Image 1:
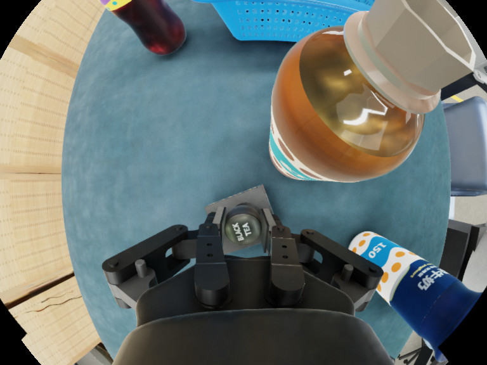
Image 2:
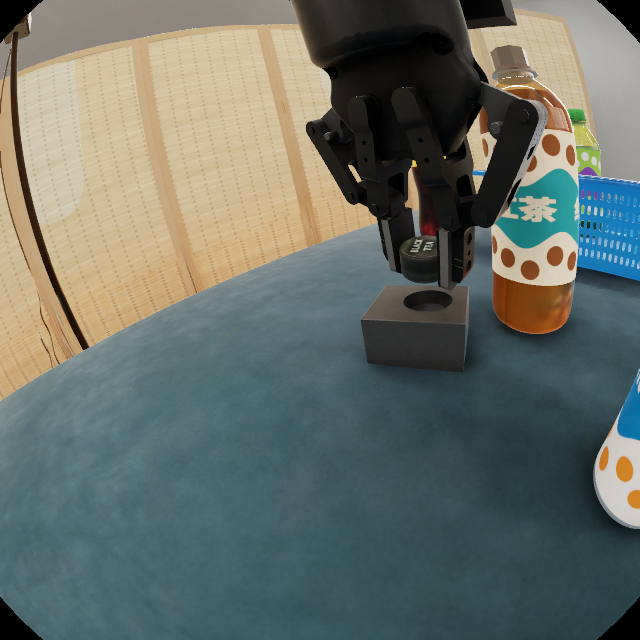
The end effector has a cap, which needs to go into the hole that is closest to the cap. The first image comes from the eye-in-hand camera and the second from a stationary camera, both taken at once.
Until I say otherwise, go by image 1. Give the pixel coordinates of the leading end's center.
x=242, y=221
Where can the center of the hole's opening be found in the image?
x=246, y=218
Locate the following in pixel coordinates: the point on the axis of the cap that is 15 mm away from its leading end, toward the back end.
x=243, y=229
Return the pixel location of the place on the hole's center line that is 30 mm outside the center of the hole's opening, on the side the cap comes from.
x=242, y=226
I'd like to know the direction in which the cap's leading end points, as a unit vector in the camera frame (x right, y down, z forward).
[-0.01, -0.23, 0.97]
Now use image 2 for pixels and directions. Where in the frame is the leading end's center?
x=426, y=269
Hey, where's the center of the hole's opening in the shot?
x=427, y=300
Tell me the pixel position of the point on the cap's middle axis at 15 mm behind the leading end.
x=423, y=247
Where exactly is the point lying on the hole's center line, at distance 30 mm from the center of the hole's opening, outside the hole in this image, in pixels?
x=424, y=253
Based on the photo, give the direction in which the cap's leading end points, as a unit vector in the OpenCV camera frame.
[0.28, 0.74, 0.61]
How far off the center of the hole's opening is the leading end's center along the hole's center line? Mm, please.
19.5 mm
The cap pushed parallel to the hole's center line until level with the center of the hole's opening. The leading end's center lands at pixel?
x=428, y=298
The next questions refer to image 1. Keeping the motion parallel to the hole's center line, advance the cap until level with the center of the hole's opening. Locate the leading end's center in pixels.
x=245, y=217
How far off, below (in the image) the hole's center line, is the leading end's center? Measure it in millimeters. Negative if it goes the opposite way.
-1.7
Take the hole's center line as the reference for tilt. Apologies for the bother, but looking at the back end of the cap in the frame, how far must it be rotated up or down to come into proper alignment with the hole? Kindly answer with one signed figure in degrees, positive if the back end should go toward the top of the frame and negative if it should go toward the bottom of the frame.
+12°
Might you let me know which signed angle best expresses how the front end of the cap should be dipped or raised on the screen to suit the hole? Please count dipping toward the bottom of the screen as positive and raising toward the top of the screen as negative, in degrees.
+12°
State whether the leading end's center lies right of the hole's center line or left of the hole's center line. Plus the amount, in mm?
Left, 0.8 mm
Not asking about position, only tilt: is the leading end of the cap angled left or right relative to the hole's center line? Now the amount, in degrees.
Left, 7°
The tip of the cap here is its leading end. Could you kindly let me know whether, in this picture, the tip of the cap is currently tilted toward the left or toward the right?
The tip is tilted toward the left.
